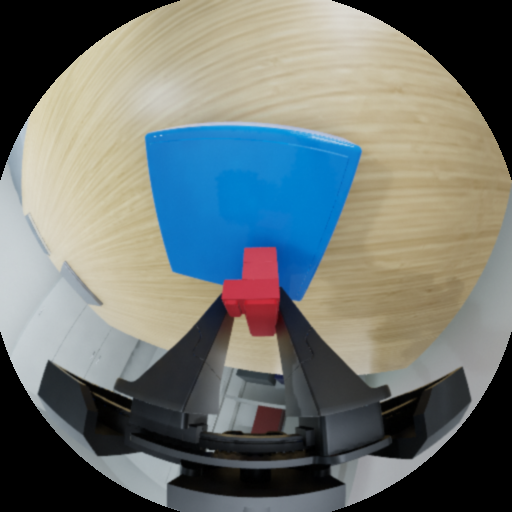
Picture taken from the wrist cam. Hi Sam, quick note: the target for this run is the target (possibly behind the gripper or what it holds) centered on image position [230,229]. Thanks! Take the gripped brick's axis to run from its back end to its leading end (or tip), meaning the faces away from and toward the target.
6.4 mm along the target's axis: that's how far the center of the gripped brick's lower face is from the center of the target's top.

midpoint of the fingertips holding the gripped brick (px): [258, 289]
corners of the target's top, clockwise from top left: [142, 133], [360, 150], [300, 305], [171, 272]
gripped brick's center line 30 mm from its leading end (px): [261, 322]
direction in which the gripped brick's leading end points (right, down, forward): [0.01, -0.74, 0.67]
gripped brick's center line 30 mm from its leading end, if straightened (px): [249, 318]
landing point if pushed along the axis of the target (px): [263, 268]

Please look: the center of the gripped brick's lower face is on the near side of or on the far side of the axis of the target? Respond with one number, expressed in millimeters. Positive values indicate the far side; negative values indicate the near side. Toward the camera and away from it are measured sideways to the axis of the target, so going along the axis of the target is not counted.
17.8

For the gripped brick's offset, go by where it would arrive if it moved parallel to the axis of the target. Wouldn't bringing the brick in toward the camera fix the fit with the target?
Yes

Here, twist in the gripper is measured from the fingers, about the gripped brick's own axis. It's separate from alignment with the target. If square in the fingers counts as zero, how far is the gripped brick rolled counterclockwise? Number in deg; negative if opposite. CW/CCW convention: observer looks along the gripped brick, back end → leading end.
4

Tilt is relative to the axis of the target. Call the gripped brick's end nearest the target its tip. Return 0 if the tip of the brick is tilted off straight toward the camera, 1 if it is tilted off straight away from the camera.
0

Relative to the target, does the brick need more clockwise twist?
Yes.

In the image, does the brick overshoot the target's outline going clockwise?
No.

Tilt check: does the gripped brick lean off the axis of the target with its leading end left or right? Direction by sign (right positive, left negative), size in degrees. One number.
-14

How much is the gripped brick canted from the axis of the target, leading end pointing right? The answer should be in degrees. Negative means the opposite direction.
-14

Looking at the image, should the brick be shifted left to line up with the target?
Yes
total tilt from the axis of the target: 14 degrees
